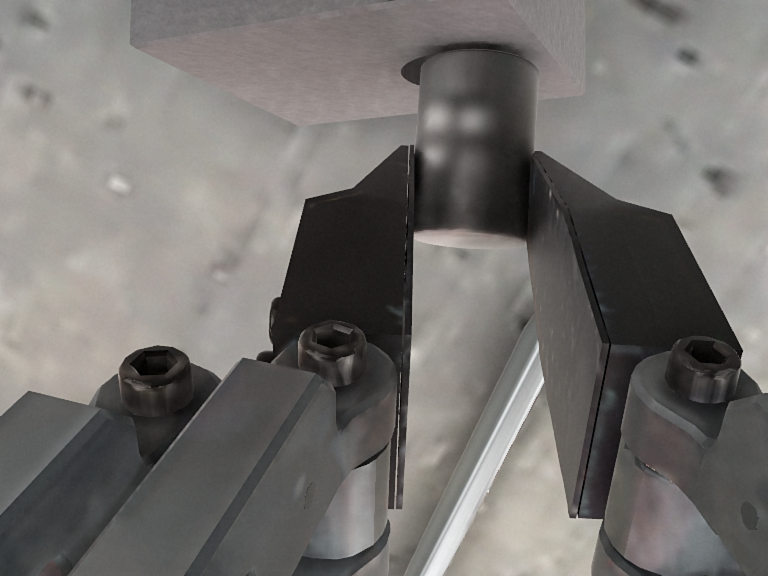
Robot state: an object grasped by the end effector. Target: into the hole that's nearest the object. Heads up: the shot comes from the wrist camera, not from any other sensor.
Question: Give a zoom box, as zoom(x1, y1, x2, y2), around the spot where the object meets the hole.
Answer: zoom(310, 0, 620, 310)
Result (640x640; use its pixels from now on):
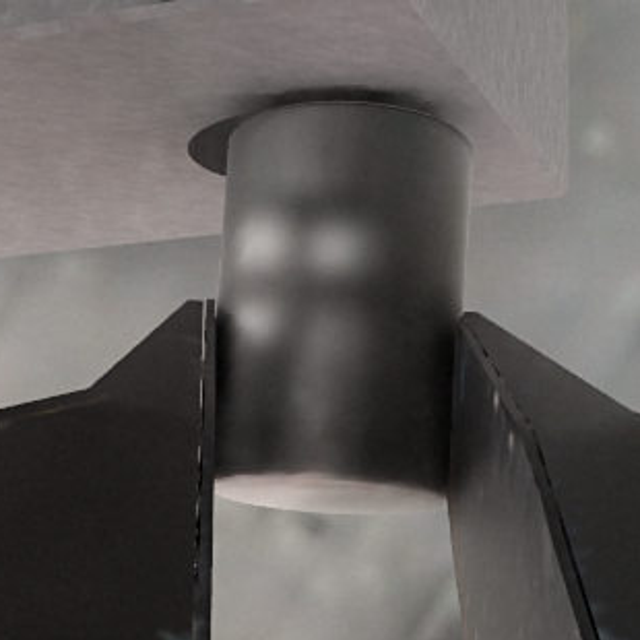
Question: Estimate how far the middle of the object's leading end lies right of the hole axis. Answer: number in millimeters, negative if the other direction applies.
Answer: 3
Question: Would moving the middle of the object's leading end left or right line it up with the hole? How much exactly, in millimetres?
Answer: left, 3 mm
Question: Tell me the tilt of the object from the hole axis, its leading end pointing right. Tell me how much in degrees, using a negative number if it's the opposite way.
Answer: 4
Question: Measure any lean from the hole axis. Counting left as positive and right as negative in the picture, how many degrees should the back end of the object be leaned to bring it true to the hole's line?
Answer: -4°
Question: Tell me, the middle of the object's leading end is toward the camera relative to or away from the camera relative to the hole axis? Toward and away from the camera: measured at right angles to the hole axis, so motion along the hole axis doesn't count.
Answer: toward
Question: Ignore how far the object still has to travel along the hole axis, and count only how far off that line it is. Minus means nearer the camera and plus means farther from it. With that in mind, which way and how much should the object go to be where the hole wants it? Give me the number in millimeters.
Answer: +6 mm
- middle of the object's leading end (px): [351, 140]
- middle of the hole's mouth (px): [315, 149]
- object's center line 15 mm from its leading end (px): [336, 352]
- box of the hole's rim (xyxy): [187, 106, 444, 186]
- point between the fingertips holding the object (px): [326, 340]
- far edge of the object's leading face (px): [349, 178]
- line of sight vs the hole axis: 72°
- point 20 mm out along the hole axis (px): [313, 420]
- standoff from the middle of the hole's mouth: 1 mm
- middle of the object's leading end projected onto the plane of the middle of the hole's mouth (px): [351, 123]
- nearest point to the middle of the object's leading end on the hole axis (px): [315, 165]
